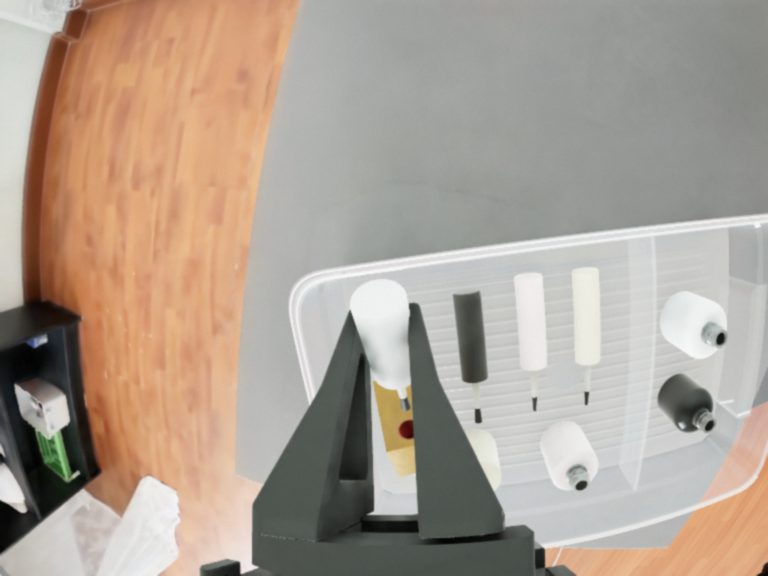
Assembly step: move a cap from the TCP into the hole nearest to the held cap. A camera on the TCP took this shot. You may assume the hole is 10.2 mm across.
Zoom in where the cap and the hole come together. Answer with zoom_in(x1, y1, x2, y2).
zoom_in(350, 350, 460, 460)
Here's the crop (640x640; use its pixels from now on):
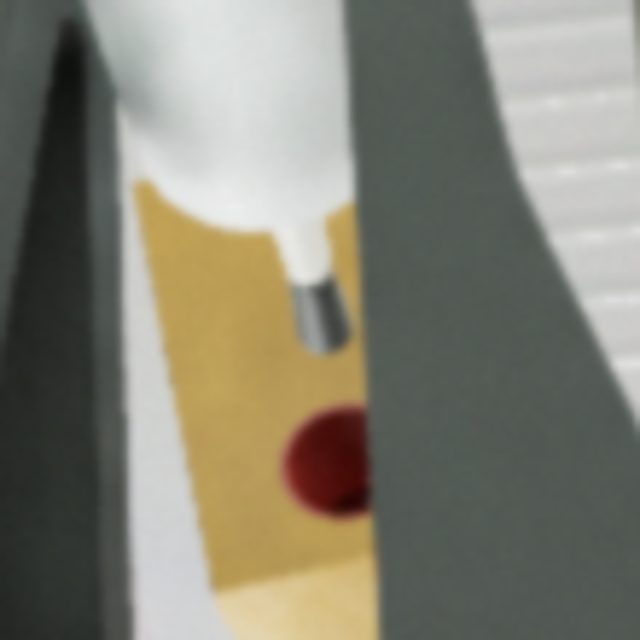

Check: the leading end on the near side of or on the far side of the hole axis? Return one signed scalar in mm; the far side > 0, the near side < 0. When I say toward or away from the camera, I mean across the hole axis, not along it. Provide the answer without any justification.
+2

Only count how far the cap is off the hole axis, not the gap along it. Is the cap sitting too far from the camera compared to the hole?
Yes

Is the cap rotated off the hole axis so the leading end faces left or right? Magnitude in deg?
Left, 1.4 degrees

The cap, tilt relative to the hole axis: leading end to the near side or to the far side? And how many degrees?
Far side, 1.8 degrees

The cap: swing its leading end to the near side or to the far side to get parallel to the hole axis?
Near side

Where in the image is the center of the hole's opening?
(345, 461)

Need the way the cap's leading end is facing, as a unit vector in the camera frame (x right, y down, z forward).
[0.17, 0.71, 0.68]

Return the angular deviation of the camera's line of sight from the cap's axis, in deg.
29.6 degrees

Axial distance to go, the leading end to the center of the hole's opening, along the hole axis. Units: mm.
17 mm

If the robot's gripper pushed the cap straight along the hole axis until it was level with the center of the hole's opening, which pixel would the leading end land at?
(357, 430)

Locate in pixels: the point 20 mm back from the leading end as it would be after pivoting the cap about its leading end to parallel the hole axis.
(282, 194)
